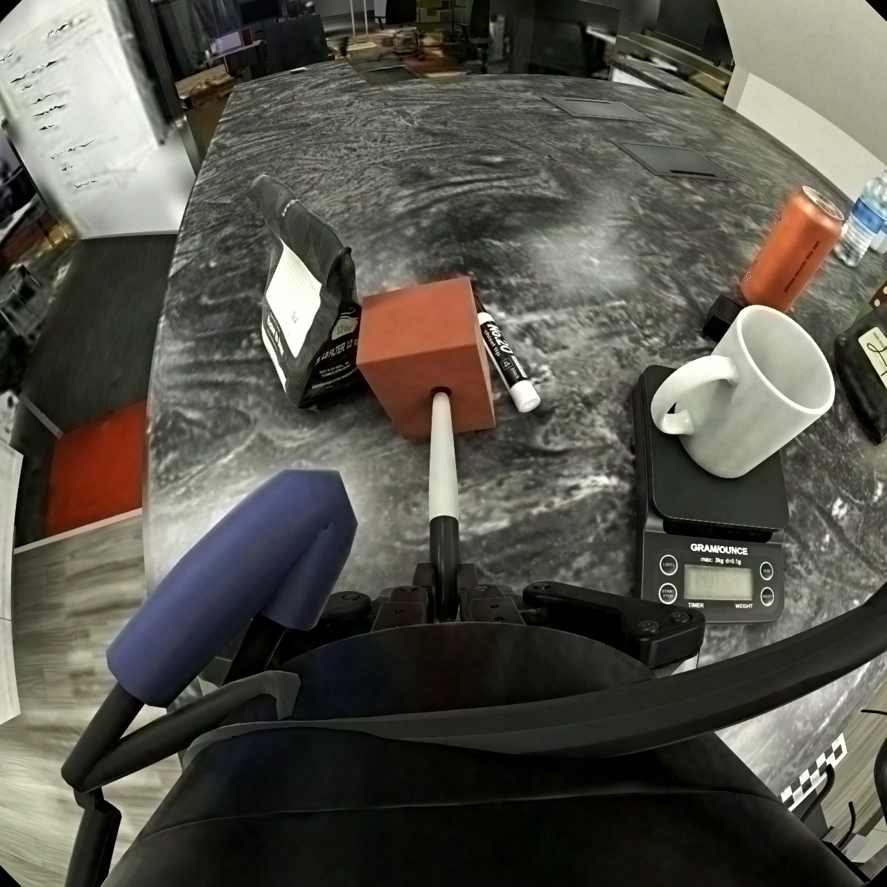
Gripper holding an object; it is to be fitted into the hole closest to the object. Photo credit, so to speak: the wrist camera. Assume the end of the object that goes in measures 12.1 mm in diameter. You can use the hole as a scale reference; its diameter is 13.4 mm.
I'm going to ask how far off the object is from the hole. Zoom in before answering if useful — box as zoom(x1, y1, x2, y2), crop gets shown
zoom(370, 360, 490, 480)
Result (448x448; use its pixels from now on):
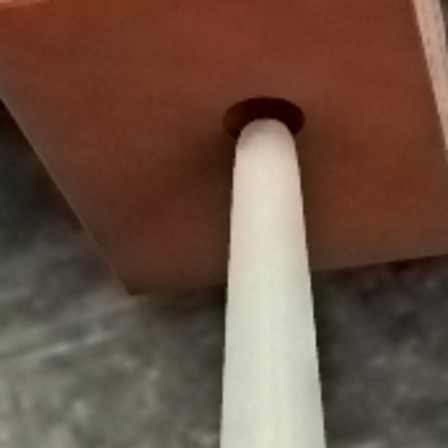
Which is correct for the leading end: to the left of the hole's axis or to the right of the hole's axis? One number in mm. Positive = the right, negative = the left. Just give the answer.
0.2
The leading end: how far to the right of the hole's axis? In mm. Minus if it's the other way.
0.2
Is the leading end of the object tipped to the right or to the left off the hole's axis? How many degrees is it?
Right, 0.6 degrees
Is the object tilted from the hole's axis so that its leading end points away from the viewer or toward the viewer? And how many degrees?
Away, 14.4 degrees
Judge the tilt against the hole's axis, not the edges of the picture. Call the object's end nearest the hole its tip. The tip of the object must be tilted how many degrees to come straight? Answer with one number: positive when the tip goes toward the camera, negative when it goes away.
+14.4°
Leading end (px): (265, 130)
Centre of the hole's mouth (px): (263, 120)
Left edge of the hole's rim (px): (221, 122)
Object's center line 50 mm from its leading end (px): (270, 373)
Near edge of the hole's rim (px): (262, 97)
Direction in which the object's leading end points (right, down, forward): [-0.02, -0.75, 0.66]
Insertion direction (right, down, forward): [-0.04, -0.89, 0.45]
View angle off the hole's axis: 56.1 degrees
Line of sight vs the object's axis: 42.1 degrees
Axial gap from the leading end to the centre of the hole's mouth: 1.7 mm
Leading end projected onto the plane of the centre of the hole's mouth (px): (265, 121)
